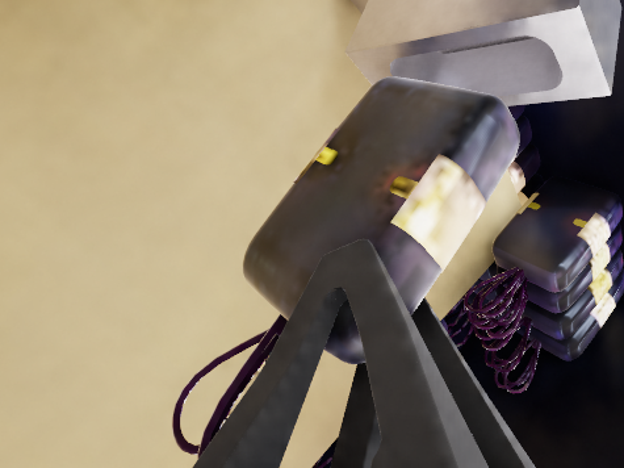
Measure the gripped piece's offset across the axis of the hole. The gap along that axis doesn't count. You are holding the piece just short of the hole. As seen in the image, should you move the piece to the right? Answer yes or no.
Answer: Yes
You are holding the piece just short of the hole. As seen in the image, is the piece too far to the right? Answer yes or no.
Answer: No
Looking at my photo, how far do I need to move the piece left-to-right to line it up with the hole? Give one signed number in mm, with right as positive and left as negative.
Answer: +4 mm
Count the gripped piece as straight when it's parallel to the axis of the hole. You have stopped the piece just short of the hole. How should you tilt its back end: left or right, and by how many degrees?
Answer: Right, 17°
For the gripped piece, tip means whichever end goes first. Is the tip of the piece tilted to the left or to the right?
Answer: The tip is tilted to the right.
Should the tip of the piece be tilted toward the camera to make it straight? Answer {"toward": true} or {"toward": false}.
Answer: {"toward": false}
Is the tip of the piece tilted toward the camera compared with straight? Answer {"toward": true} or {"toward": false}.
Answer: {"toward": true}
